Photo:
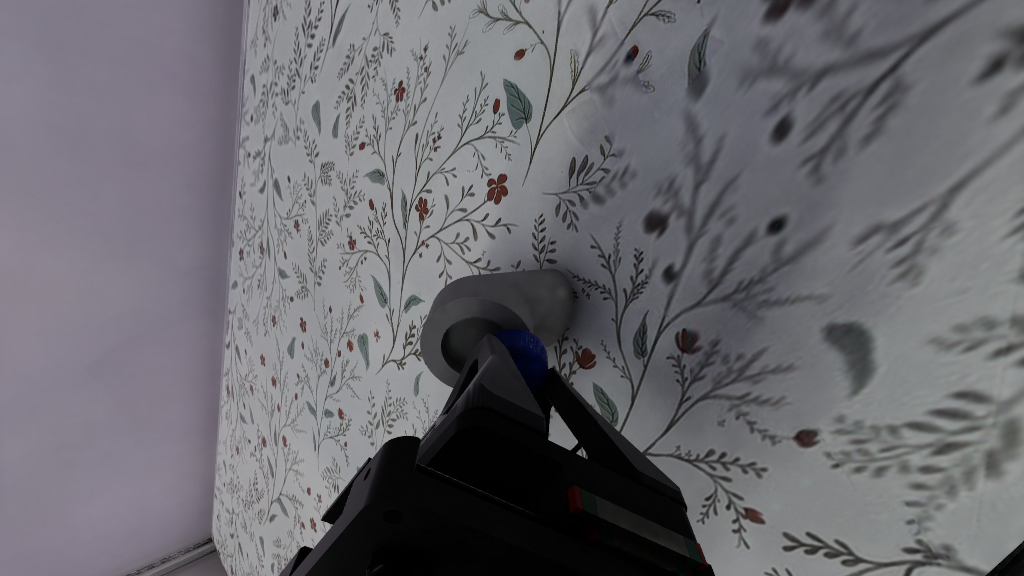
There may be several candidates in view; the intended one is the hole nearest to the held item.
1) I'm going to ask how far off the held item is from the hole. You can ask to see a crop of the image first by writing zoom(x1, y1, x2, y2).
zoom(380, 240, 660, 520)
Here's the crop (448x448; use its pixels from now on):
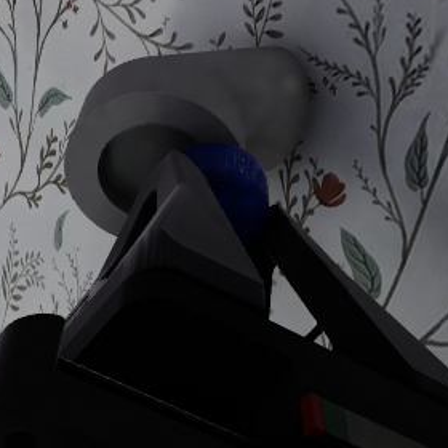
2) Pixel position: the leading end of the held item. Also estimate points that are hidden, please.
(213, 187)
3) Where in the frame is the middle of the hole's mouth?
(155, 174)
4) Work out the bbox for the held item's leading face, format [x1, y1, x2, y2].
[158, 141, 267, 228]
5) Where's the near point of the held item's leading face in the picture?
(218, 141)
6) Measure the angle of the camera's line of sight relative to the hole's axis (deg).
34°
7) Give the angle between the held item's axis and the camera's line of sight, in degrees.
38°
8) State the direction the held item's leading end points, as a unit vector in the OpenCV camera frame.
[0.00, -0.48, 0.87]
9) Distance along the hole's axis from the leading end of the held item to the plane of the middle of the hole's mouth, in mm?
1.8 mm
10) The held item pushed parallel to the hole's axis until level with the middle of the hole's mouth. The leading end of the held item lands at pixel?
(213, 183)
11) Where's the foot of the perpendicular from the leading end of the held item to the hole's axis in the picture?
(154, 177)
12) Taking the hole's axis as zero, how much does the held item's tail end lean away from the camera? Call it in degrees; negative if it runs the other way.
4
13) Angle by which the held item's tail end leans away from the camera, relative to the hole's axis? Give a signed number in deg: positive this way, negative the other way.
4
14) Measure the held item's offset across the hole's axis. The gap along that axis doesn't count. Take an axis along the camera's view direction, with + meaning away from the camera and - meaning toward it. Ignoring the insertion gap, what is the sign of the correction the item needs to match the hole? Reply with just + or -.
-
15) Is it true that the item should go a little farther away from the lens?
No
